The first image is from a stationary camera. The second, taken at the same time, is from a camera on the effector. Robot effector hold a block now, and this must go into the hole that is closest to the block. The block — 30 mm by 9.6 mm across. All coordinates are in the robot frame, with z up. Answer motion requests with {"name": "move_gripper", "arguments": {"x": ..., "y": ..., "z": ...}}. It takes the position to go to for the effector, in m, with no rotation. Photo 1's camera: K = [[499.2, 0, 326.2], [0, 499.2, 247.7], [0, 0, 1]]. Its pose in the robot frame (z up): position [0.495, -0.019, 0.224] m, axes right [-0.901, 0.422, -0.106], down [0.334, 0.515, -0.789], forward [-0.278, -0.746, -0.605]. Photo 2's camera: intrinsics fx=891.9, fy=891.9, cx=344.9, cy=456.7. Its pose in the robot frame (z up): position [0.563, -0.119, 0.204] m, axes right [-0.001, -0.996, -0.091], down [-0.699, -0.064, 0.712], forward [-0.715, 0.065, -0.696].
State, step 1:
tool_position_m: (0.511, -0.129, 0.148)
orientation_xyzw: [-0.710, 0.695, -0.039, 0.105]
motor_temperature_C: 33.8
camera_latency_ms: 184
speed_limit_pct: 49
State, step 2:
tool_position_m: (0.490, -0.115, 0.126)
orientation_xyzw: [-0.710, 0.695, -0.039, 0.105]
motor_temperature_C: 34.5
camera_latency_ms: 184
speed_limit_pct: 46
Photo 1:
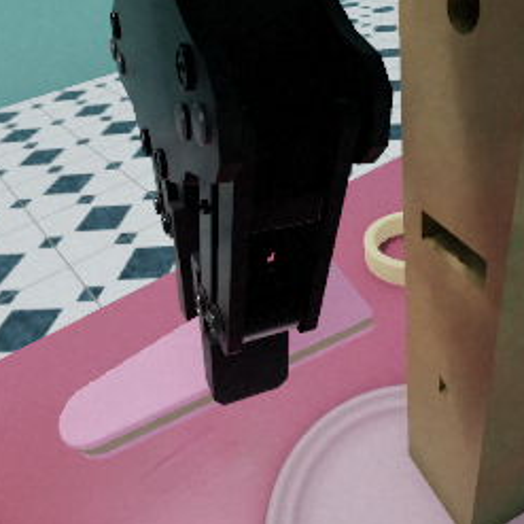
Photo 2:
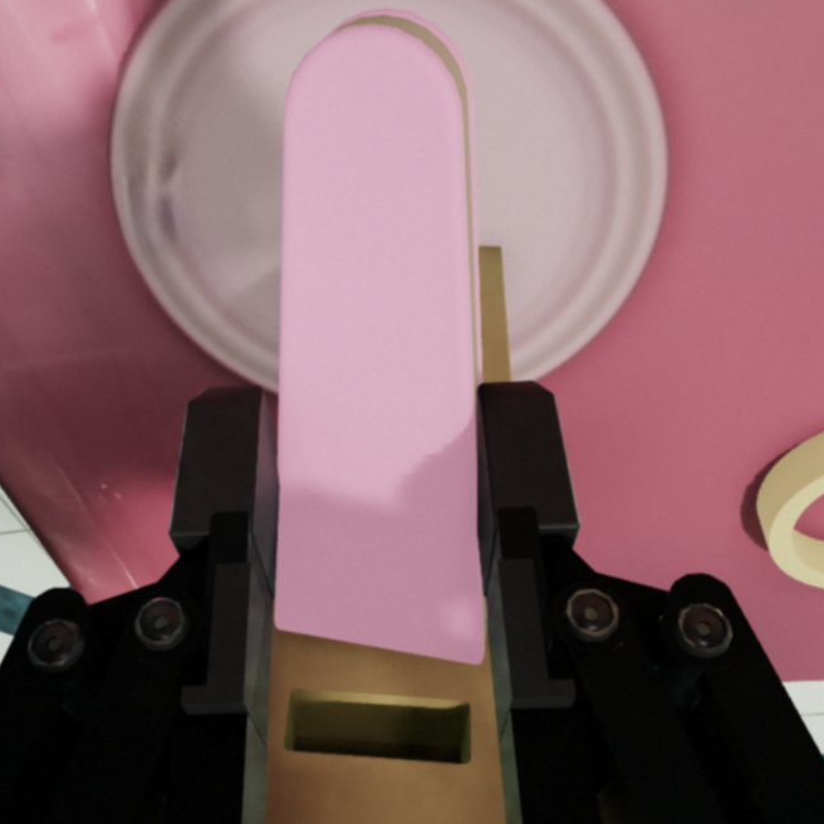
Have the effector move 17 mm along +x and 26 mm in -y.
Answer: {"name": "move_gripper", "arguments": {"x": 0.507, "y": -0.141, "z": 0.126}}
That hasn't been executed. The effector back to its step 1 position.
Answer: {"name": "move_gripper", "arguments": {"x": 0.511, "y": -0.129, "z": 0.148}}
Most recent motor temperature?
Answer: 34.5 C
